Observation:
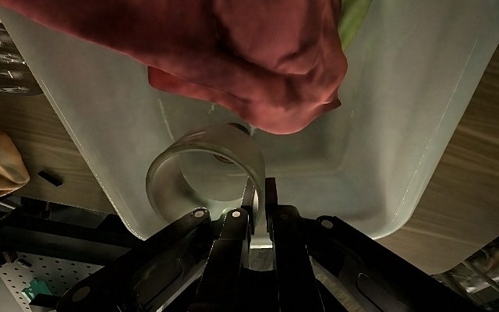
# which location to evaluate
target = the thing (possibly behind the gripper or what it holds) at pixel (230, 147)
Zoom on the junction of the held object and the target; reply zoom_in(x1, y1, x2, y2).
zoom_in(110, 70, 270, 230)
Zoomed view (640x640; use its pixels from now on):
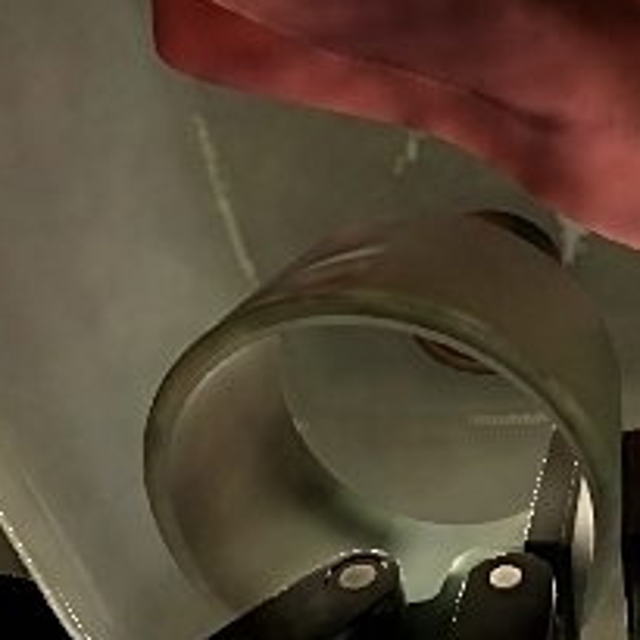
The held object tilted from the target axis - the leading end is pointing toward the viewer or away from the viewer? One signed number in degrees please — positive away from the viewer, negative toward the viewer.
2
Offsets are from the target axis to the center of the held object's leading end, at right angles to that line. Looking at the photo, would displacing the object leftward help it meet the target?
No
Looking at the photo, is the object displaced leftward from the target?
Yes
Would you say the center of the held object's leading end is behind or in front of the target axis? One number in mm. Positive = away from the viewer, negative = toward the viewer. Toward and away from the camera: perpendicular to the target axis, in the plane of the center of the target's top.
-0.1
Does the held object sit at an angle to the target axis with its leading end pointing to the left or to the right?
right
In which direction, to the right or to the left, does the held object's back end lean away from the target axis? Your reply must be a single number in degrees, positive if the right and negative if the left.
-4
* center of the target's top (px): (482, 310)
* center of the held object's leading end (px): (438, 393)
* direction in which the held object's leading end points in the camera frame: [0.08, -0.44, 0.90]
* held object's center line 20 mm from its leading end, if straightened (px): (423, 446)
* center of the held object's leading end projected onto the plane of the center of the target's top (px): (465, 305)
